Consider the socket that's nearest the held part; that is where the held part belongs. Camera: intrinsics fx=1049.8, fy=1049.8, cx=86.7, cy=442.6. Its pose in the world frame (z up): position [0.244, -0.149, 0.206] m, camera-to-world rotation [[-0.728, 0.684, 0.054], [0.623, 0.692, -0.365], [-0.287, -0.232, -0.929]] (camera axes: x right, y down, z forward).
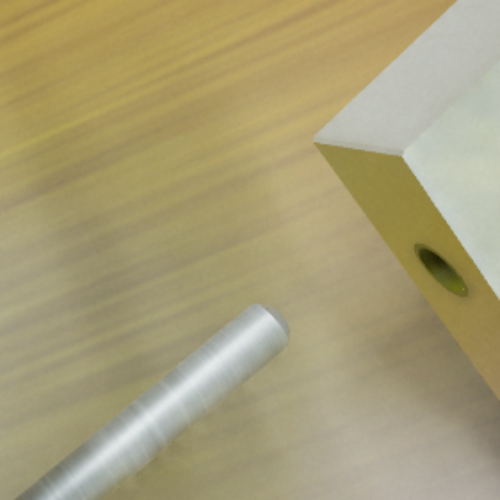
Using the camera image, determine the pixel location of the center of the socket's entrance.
(440, 270)
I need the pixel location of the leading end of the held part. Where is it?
(278, 319)
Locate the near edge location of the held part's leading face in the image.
(283, 312)
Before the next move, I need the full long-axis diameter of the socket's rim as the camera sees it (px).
61 px
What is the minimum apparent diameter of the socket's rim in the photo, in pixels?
18 px
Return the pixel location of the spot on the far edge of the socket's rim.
(433, 275)
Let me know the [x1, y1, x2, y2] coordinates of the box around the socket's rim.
[418, 247, 463, 292]
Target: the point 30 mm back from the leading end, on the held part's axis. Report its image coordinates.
(116, 452)
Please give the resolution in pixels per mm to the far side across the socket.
2.1
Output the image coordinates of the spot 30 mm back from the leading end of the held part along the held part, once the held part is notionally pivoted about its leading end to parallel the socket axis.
(124, 462)
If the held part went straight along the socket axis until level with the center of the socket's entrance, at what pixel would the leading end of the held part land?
(392, 212)
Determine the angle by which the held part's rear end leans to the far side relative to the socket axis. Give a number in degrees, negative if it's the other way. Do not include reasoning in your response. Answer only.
-8
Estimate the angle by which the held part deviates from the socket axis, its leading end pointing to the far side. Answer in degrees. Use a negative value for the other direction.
8
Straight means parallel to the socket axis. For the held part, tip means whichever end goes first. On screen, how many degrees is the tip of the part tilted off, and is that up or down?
3°, down
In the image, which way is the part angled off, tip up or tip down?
Tip down
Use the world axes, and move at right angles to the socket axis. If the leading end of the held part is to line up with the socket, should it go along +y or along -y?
+y
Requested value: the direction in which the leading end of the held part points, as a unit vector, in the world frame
[-0.99, 0.01, -0.15]
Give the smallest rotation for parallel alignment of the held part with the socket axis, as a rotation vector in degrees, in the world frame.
[0, 9, 1]
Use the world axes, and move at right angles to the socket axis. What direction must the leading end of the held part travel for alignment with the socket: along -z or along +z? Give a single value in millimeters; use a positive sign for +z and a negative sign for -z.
-5.8
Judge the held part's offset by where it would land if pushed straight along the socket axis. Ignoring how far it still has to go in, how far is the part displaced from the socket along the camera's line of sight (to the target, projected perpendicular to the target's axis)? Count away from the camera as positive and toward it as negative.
-2.8 mm
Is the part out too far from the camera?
No
